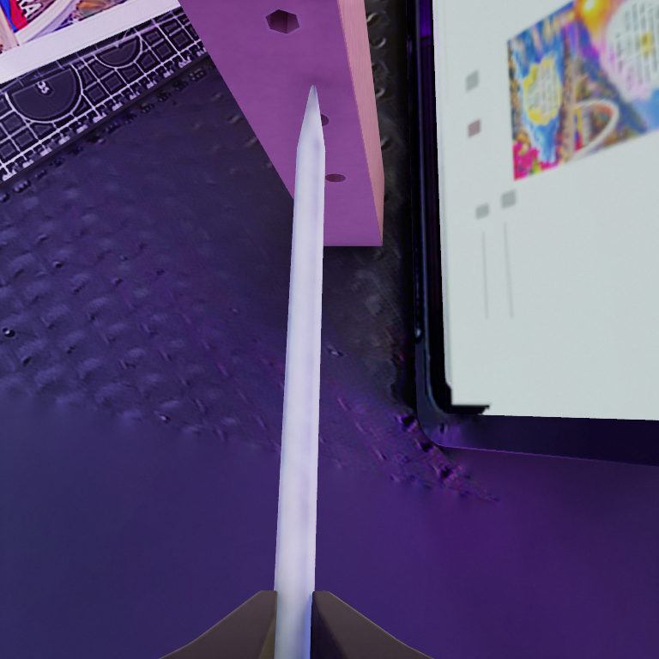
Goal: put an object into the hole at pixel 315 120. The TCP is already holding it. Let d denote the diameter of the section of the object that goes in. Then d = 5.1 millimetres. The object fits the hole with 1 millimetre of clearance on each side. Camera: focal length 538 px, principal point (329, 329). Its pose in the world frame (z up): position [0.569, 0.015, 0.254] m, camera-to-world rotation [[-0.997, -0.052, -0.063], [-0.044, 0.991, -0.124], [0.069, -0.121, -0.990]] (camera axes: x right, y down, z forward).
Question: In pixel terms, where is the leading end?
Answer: (313, 86)
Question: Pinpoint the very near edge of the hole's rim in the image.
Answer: (316, 113)
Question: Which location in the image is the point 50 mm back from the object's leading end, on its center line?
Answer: (306, 278)
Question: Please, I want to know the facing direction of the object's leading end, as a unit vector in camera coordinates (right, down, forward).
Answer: [0.02, -0.93, 0.38]
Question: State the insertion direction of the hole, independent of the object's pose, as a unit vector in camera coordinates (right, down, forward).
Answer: [0.04, -0.99, 0.12]
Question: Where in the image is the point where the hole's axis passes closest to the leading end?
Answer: (315, 126)
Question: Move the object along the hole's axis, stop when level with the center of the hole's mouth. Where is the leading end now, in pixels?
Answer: (313, 79)
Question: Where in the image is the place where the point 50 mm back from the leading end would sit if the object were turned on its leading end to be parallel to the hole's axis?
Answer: (302, 298)
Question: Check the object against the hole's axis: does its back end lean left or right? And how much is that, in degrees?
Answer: Right, 1°
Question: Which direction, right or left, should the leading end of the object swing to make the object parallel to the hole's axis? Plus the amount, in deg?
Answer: Right, 1°
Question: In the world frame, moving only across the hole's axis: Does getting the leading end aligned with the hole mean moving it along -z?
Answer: Yes
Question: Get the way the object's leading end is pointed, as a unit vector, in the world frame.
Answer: [0.01, -0.97, -0.26]
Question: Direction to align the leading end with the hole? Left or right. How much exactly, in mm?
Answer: Right, 1.0 mm
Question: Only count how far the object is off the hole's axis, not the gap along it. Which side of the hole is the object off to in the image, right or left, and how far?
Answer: Left, 1.0 mm
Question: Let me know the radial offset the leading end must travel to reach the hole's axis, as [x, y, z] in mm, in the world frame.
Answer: [-1.3, 0.0, -18.8]
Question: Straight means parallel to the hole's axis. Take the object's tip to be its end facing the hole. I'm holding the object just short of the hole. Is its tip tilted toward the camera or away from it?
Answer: Away from the camera.
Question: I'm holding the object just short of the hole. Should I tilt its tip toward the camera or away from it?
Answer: Toward the camera.
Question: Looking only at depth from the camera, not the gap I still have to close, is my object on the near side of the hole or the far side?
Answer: It's on the near side.
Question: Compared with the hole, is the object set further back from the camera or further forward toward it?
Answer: Further forward
